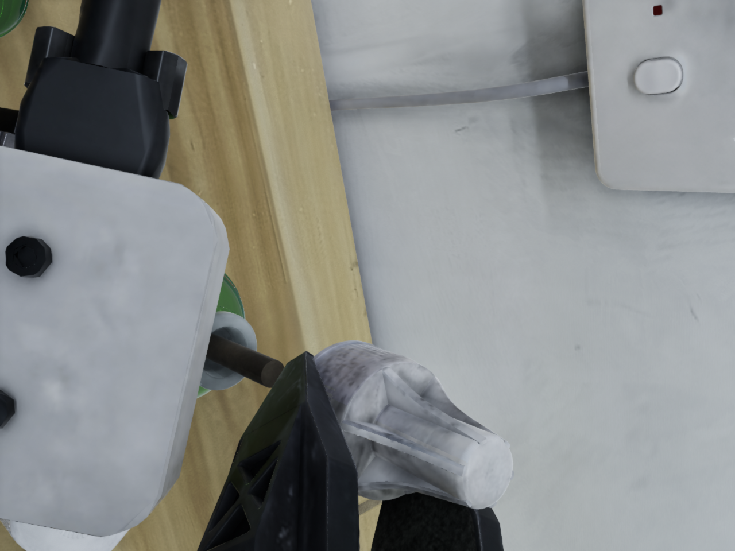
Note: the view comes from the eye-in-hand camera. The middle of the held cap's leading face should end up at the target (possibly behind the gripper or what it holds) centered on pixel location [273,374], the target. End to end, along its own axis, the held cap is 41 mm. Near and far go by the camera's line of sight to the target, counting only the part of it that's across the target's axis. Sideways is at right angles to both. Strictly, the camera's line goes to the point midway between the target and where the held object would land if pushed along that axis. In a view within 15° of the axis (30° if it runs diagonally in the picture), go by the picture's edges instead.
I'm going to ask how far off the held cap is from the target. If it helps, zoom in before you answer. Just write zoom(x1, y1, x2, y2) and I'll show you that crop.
zoom(180, 201, 530, 551)
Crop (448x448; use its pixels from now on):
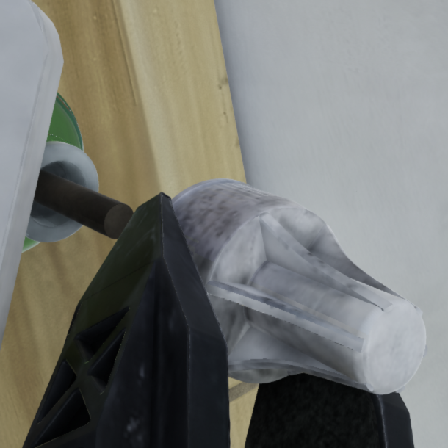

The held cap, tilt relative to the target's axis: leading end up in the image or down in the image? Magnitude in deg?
0°

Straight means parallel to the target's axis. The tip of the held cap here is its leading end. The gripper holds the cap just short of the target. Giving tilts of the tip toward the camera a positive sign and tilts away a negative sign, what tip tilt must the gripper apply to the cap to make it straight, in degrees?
+7°

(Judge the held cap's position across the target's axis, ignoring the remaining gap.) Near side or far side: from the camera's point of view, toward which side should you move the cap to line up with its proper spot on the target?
Far side

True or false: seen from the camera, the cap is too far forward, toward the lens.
True

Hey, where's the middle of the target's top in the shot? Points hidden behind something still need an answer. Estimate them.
(119, 222)

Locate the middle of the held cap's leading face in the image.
(211, 264)

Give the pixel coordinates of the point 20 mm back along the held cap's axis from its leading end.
(290, 301)

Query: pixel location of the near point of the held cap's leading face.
(144, 234)

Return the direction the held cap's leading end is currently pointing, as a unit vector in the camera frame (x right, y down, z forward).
[-0.58, -0.10, 0.81]

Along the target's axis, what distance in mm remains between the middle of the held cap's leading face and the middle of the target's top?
32 mm

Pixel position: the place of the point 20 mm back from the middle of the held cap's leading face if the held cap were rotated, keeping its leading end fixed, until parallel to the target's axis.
(301, 306)

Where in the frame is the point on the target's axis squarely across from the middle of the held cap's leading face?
(229, 272)

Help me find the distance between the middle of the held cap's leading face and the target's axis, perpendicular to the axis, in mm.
4
